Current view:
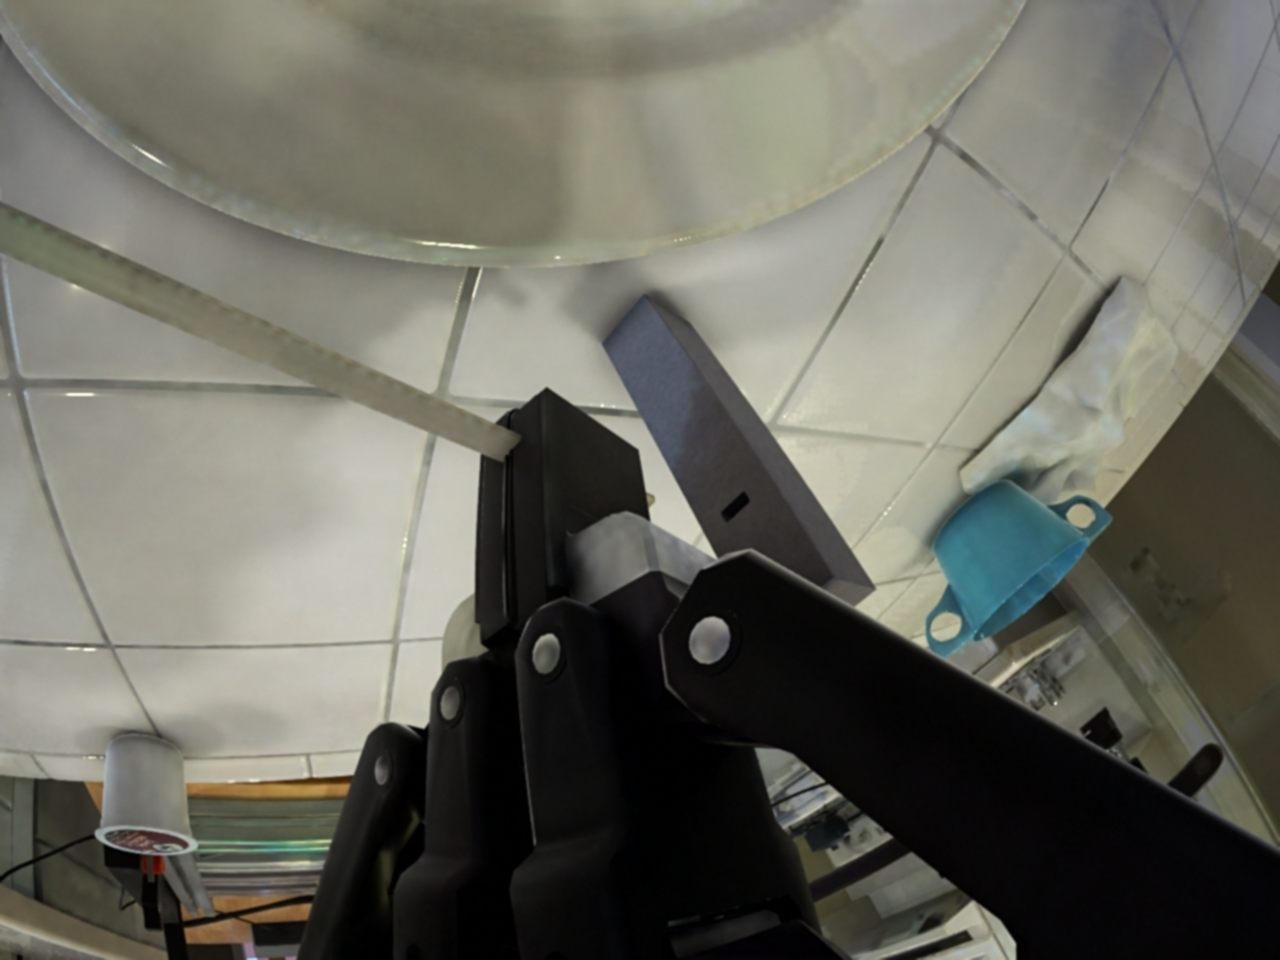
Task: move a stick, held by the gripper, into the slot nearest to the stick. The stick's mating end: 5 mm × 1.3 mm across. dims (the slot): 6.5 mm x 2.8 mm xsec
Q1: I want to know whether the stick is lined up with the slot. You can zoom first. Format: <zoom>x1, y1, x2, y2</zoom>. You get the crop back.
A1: <zoom>610, 410, 820, 620</zoom>
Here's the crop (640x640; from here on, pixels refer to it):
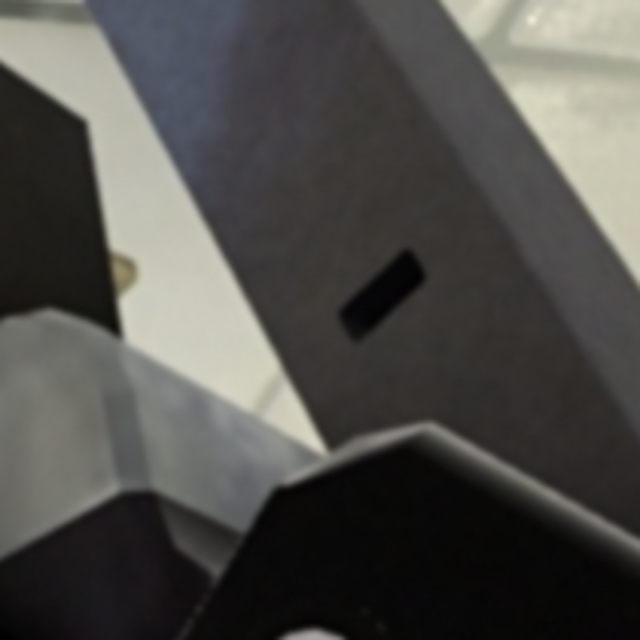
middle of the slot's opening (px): (381, 295)
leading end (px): (112, 292)
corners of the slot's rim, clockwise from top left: (335, 313), (408, 244), (429, 277), (354, 346)
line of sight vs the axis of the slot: 38°
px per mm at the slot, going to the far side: 13.0
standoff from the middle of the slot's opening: 12.5 mm
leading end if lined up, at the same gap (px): (252, 248)
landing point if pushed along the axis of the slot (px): (245, 334)
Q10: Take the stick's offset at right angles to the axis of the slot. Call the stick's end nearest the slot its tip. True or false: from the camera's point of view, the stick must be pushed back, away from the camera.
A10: False
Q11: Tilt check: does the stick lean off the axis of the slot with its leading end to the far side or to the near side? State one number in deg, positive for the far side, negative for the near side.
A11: 5
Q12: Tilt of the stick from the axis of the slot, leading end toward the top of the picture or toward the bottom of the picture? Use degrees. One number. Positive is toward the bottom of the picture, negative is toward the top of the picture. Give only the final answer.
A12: 3
